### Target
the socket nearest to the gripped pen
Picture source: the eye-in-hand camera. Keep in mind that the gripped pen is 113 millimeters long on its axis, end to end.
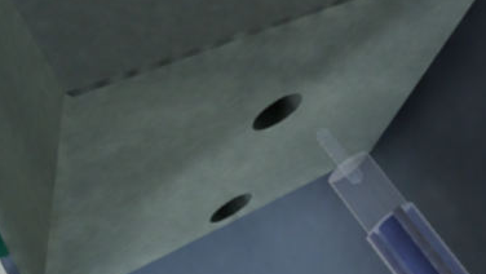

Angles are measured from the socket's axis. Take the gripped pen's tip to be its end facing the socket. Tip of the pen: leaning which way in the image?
Left
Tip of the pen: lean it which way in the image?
Right
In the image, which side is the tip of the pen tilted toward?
Left
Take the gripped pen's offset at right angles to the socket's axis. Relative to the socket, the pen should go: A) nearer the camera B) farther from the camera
B
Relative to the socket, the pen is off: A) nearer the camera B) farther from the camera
A
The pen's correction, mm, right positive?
-4 mm
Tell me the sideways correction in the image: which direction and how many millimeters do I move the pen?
Left, 4 mm
